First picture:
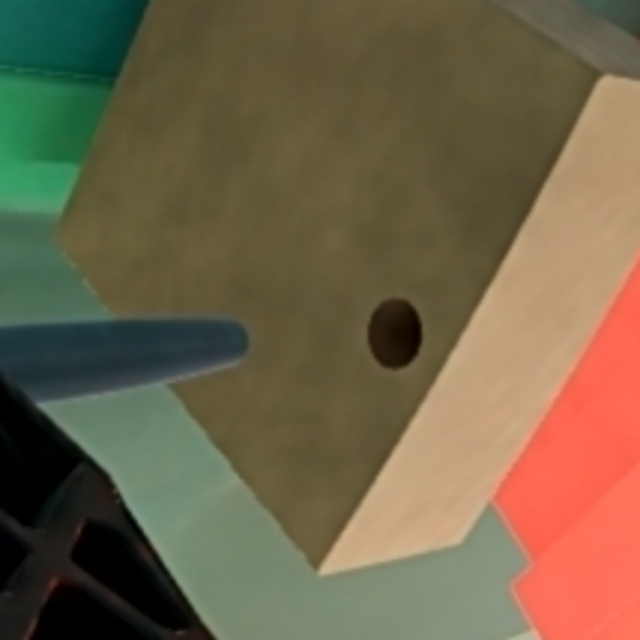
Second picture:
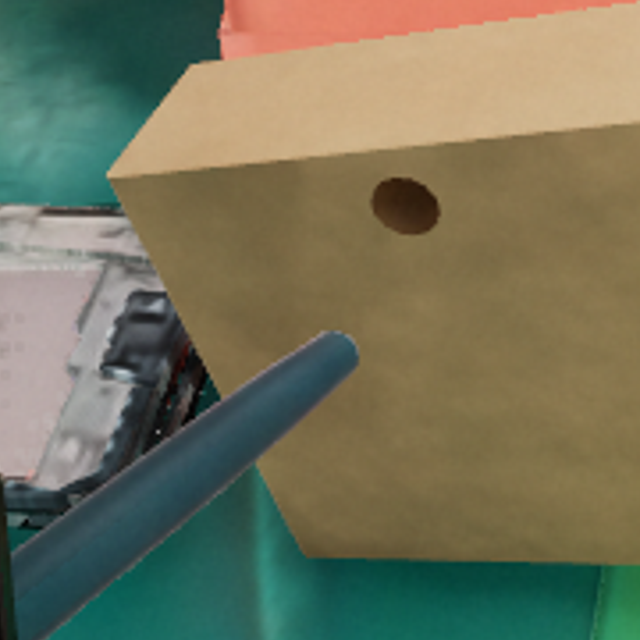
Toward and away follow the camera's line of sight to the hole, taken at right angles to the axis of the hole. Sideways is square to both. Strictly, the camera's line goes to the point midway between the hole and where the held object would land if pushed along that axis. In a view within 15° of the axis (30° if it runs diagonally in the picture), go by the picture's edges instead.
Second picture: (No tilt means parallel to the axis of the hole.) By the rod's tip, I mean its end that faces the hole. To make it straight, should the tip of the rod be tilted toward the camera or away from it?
The tip should be tilted 8° toward the camera.
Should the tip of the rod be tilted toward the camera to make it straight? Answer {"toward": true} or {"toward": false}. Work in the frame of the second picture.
{"toward": true}
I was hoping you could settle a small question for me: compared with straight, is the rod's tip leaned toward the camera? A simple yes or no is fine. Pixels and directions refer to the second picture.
No
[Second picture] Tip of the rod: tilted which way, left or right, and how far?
18° to the right
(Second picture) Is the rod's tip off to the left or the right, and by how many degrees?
The right, 18°
